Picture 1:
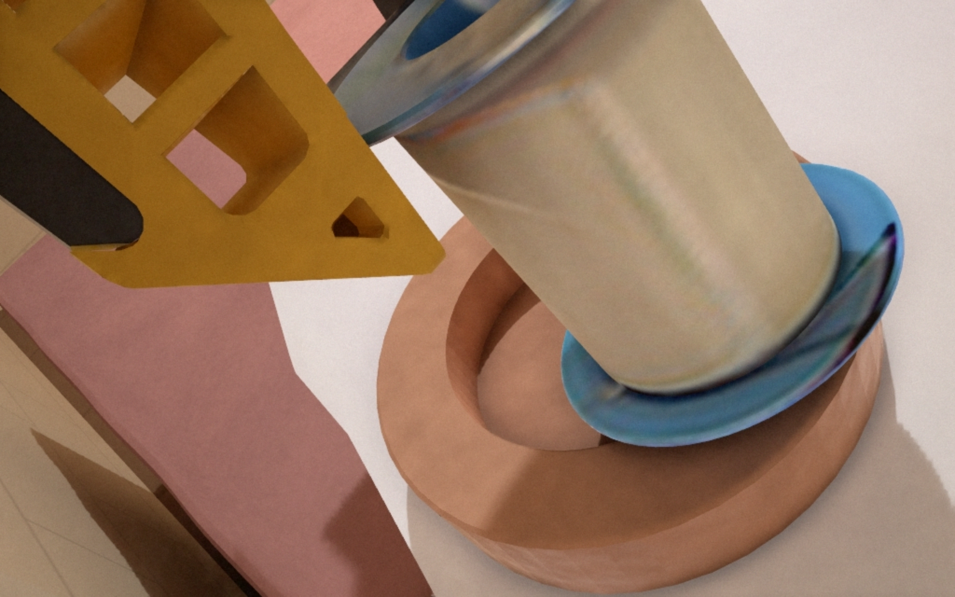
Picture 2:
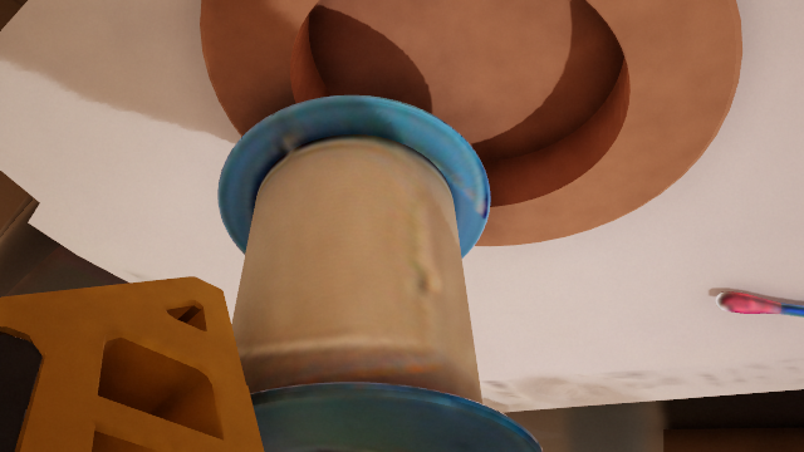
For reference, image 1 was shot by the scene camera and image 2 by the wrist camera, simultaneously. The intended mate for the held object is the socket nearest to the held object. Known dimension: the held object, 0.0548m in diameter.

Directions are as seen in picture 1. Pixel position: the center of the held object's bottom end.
x=713, y=296
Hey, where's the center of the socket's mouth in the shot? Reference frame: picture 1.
x=589, y=301
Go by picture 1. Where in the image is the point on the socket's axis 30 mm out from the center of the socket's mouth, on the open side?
x=520, y=190
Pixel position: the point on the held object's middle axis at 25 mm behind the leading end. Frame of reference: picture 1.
x=626, y=179
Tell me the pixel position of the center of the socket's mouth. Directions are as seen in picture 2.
x=453, y=107
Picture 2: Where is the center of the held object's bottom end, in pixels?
x=356, y=208
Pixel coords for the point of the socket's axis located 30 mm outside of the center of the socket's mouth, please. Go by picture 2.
x=432, y=244
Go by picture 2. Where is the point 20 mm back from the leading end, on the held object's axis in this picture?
x=354, y=283
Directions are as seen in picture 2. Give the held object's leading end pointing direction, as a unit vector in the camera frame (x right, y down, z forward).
[-0.04, -0.70, 0.71]
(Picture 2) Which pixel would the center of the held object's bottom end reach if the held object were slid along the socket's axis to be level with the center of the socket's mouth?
x=365, y=171
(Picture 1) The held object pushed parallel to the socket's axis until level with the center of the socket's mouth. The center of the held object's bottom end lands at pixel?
x=729, y=333
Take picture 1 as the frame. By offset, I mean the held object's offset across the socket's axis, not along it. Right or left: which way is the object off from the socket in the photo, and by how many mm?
Right, 18 mm
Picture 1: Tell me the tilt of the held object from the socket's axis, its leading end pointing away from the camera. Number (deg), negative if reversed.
-13
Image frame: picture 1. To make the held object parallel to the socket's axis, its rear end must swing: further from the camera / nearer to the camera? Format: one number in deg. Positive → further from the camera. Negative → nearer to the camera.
-13
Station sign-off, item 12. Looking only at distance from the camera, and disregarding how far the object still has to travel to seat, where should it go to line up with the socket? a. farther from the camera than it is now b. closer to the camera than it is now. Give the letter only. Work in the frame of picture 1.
a
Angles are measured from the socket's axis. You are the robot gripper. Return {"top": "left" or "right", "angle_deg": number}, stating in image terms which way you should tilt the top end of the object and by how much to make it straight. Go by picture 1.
{"top": "right", "angle_deg": 9}
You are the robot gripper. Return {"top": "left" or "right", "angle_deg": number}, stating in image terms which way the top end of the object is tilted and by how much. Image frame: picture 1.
{"top": "left", "angle_deg": 9}
